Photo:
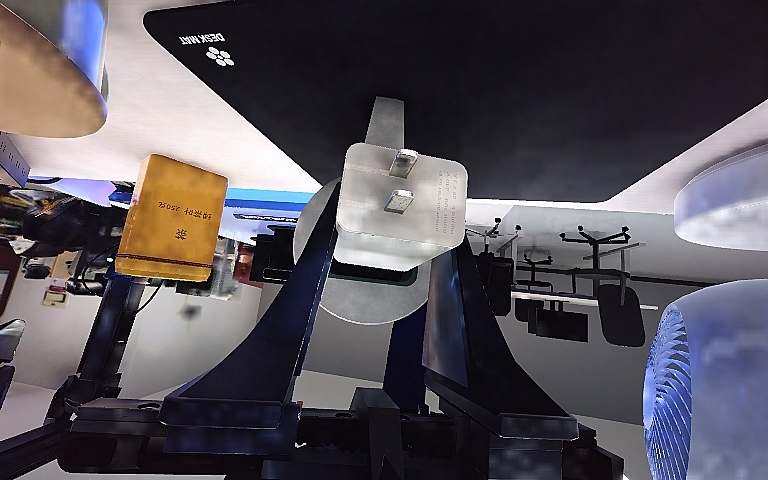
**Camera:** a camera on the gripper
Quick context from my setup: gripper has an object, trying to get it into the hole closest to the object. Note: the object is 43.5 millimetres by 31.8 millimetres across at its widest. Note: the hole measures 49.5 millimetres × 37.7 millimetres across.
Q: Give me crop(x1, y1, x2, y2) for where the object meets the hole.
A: crop(260, 150, 460, 350)
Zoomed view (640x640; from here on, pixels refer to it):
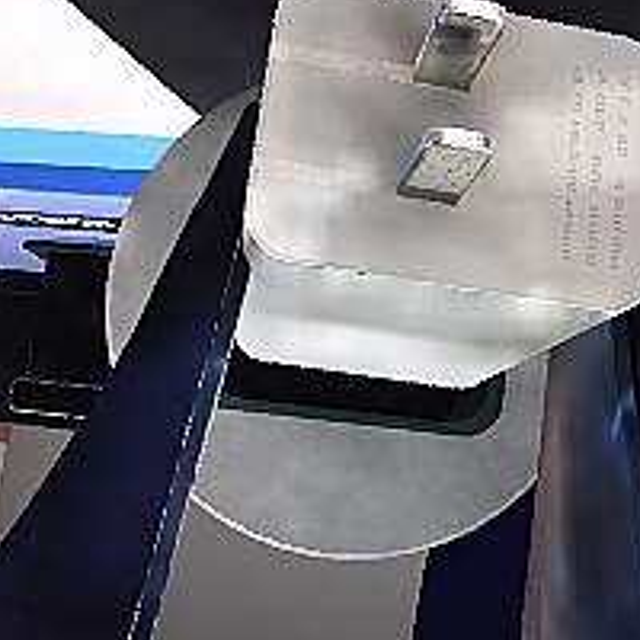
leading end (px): (372, 282)
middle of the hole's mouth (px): (360, 303)
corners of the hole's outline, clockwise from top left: (234, 181), (507, 218), (487, 427), (204, 393)
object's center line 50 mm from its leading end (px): (435, 190)
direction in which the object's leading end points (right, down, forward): [-0.17, 0.22, 0.96]
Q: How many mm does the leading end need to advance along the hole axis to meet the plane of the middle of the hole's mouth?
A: Hard to tell from nearly end-on: about 0 to 15 mm. A side view would settle it.
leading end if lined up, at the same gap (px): (364, 296)
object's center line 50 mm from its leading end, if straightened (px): (411, 215)
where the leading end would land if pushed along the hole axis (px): (368, 290)
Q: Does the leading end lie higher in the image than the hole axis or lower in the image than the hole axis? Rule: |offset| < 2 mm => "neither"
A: higher
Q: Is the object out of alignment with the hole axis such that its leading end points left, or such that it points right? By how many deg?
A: left, 3°
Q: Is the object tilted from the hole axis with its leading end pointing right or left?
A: left
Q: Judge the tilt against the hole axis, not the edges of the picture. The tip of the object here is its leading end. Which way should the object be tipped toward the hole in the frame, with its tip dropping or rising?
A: rising
